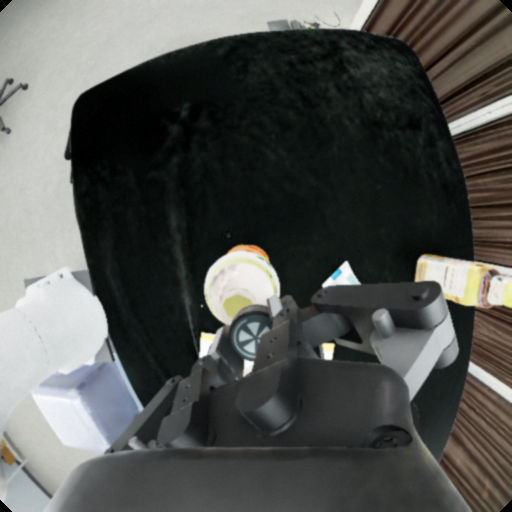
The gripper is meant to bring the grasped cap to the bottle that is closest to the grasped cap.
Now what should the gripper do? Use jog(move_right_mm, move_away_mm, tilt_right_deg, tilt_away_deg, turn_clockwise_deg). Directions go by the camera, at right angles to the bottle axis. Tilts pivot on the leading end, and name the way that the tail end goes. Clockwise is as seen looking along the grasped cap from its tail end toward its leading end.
jog(-12.7, -7.0, 3, 3, 0)
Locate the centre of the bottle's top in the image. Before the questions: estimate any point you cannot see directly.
[237, 311]
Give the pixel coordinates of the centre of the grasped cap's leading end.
[256, 328]
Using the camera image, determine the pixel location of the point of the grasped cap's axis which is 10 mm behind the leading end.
[256, 334]
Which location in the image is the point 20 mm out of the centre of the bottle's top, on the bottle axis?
[235, 322]
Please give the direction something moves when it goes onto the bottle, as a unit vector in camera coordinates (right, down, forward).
[-0.01, -0.10, 0.99]
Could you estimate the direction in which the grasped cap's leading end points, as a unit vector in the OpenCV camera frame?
[0.03, -0.04, 1.00]
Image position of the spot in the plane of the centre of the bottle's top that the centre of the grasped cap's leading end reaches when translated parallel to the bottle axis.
[256, 322]
